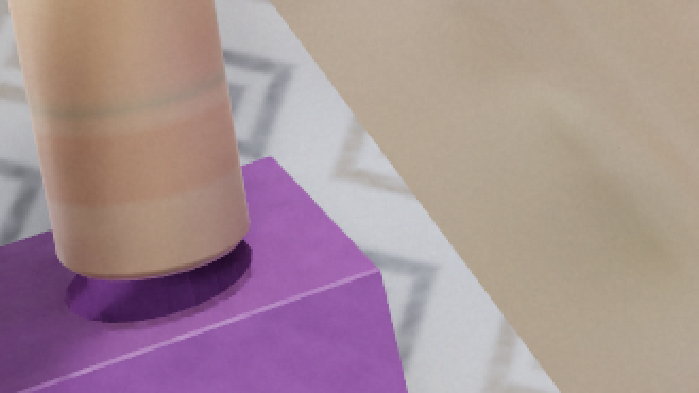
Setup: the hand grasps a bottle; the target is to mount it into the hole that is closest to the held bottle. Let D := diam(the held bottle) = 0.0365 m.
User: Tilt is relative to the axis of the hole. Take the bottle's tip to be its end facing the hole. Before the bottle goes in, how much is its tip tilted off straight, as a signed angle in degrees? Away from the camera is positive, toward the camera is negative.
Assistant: -7°
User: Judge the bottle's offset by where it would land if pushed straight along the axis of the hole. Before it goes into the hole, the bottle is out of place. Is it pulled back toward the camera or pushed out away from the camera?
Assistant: Pulled back
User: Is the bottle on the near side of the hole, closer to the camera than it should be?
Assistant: Yes
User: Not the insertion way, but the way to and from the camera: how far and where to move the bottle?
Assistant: 8.0 mm farther from the camera
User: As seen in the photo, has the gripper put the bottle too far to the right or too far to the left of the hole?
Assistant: It has put it too far to the right.
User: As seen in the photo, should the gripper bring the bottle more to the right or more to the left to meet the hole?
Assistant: It should bring it more to the left.
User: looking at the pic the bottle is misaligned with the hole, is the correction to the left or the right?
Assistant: to the left
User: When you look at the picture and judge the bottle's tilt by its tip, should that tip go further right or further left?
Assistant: The tip should go further right.
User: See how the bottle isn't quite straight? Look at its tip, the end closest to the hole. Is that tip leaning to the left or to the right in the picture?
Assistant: Left
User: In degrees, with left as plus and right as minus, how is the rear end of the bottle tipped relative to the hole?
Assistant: -5°
